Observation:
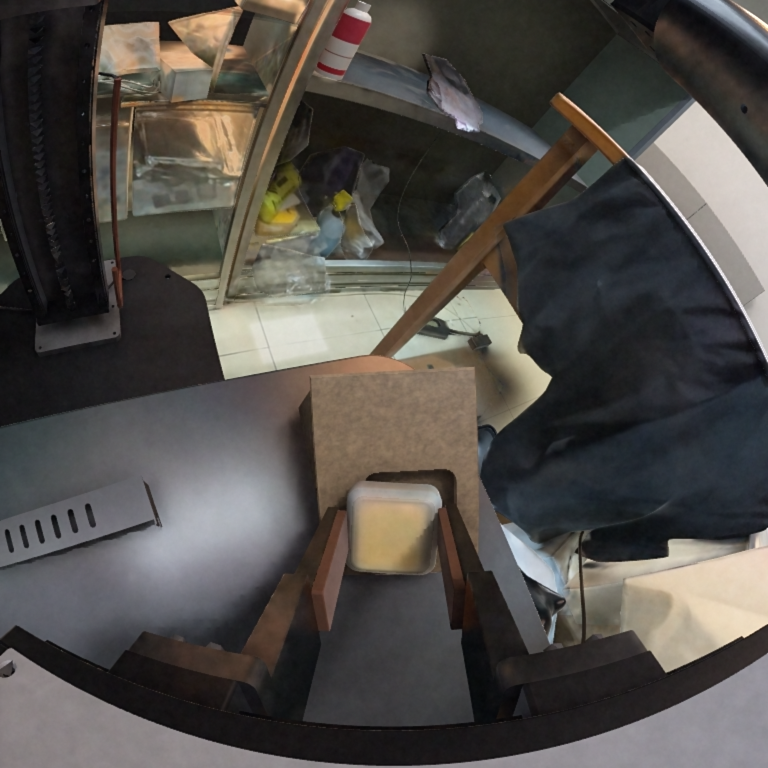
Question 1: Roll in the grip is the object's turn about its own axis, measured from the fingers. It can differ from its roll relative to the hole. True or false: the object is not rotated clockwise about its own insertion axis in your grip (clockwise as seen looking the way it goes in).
False
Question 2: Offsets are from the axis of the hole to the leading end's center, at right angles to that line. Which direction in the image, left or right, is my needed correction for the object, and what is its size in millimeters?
Right, 7.3 mm
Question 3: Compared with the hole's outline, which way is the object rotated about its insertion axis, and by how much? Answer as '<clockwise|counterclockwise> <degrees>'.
clockwise 6
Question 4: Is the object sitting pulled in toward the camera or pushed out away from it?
Pushed out away from the camera, 3.2 mm.
